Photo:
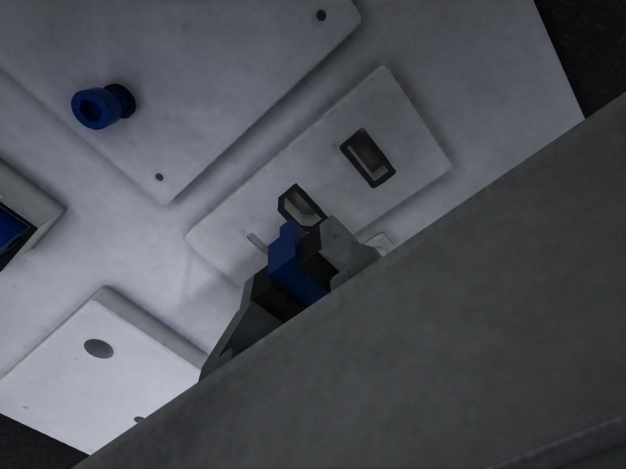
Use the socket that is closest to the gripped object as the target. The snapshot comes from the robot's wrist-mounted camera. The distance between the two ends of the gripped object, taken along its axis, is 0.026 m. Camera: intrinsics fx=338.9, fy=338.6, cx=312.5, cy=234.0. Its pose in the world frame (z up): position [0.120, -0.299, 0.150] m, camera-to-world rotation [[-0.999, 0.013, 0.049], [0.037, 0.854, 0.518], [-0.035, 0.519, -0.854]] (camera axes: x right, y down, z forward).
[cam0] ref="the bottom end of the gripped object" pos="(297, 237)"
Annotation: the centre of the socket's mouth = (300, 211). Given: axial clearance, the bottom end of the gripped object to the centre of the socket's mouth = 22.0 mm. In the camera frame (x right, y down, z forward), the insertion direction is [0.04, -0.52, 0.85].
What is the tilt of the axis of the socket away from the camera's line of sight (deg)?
28 degrees
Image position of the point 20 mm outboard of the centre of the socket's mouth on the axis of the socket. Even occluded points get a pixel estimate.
(297, 235)
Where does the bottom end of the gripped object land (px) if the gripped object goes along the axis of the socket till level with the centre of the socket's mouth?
(301, 211)
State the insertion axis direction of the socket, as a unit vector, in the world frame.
[0.00, 0.00, -1.00]
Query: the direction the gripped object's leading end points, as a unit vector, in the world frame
[0.14, -0.08, -0.99]
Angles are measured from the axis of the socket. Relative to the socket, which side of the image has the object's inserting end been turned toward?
Left
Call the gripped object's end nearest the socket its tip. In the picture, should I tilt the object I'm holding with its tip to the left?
No
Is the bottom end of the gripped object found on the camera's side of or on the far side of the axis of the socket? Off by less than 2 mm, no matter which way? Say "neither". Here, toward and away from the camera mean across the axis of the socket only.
neither
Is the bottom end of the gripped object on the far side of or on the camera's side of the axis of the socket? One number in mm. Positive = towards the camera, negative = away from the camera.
0.3
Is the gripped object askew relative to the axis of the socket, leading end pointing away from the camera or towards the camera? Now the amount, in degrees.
Towards, 3 degrees
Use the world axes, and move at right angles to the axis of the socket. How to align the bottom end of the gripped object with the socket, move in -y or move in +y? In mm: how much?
+y, 0.3 mm
